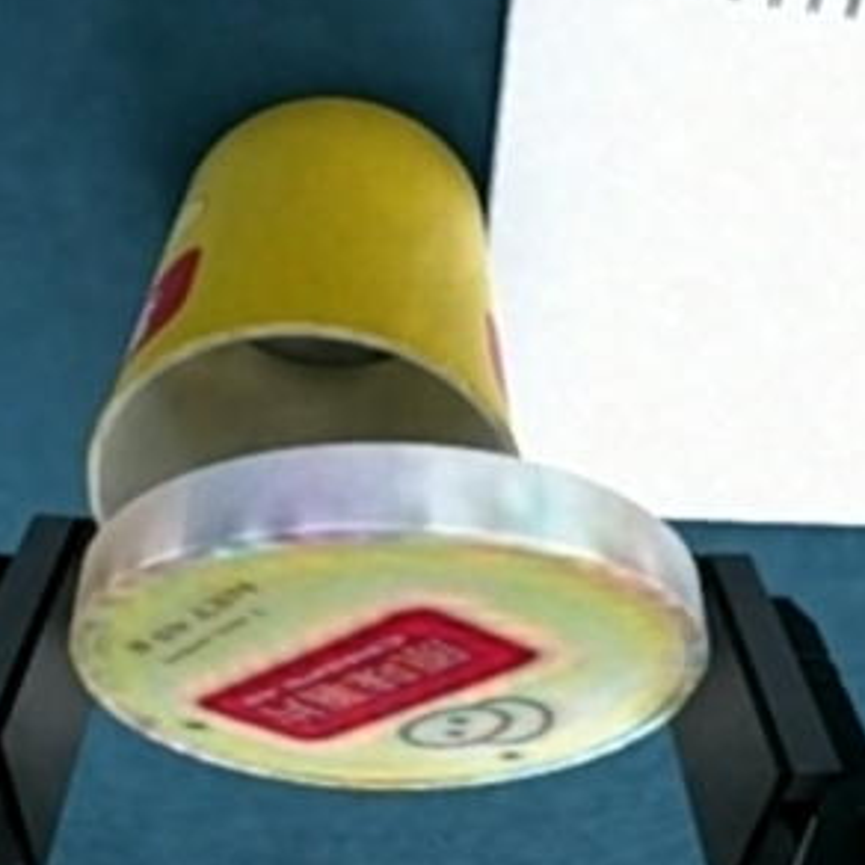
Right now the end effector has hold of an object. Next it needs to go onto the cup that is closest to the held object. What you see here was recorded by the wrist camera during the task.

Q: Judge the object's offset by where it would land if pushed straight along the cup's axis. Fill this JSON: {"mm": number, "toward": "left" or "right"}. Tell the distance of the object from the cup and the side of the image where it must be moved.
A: {"mm": 12, "toward": "left"}
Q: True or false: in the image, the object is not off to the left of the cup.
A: True
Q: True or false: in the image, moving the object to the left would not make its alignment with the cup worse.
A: True
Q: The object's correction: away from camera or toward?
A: Away from the camera.
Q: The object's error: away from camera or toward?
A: Toward the camera.
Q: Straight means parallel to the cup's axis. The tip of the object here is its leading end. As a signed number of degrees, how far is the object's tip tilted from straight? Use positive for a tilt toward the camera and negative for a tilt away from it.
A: +14°
